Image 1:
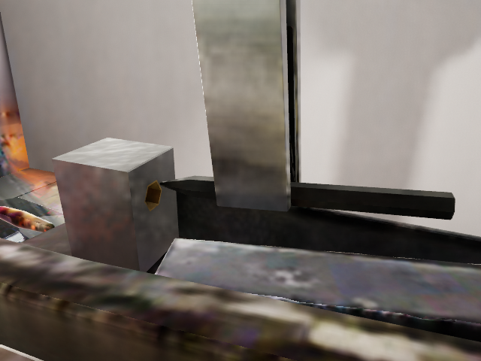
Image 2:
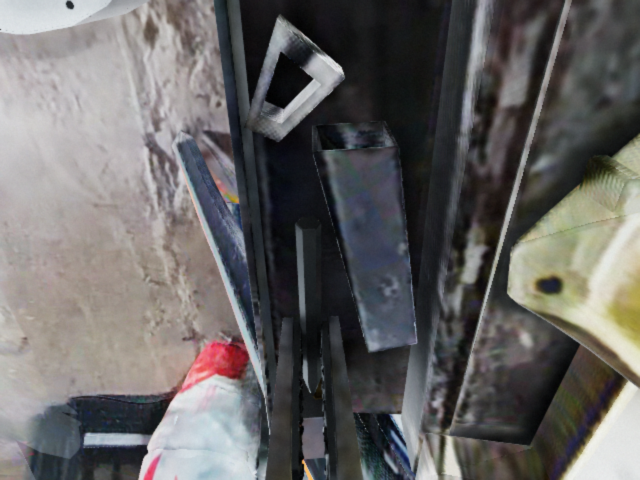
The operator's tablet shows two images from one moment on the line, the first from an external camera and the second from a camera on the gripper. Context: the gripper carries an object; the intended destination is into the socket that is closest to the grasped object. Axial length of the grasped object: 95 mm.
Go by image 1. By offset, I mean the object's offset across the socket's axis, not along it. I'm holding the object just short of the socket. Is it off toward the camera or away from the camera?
It's off away from the camera.
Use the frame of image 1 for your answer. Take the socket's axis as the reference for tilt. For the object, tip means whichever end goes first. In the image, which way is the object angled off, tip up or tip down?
Tip down
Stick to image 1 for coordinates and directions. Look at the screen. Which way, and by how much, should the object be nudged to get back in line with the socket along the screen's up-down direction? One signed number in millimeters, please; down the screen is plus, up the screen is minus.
+4.8 mm
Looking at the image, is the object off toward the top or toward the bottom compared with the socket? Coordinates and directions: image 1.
It's off toward the top of the image.
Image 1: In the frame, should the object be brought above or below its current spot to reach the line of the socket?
Below
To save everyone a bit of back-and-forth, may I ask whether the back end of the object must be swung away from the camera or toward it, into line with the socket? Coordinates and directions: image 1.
Away
